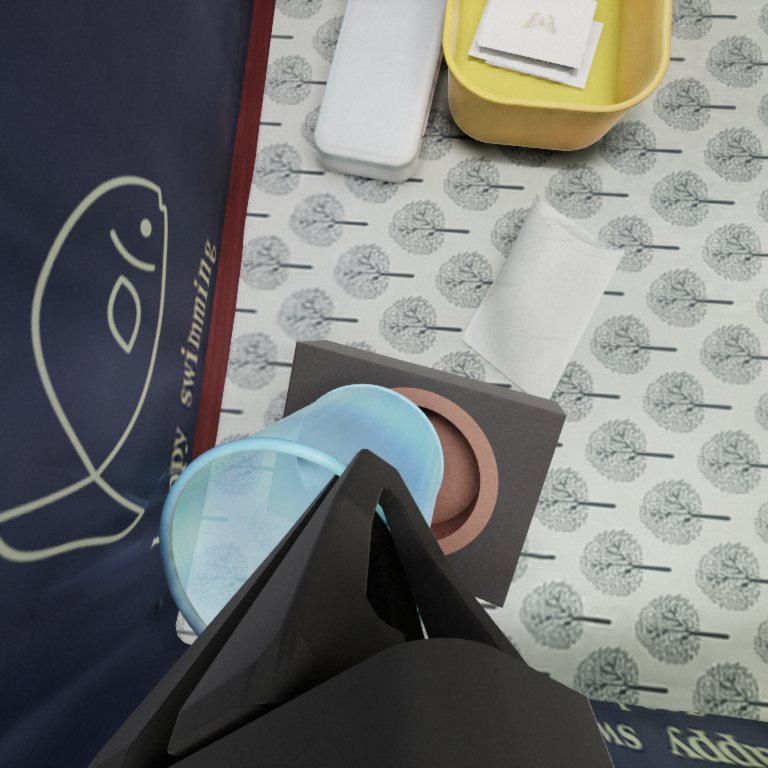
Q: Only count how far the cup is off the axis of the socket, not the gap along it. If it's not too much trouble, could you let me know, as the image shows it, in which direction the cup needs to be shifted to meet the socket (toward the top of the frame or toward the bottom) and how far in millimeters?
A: Toward the bottom of the frame, 16.3 mm
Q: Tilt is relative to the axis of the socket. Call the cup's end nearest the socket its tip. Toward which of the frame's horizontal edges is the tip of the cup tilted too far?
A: Toward the top edge
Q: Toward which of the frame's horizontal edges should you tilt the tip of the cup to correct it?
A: Toward the bottom edge
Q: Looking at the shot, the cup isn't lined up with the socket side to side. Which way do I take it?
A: Right
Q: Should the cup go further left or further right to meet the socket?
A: right
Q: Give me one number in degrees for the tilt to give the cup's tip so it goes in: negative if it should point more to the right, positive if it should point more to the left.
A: -3.4°
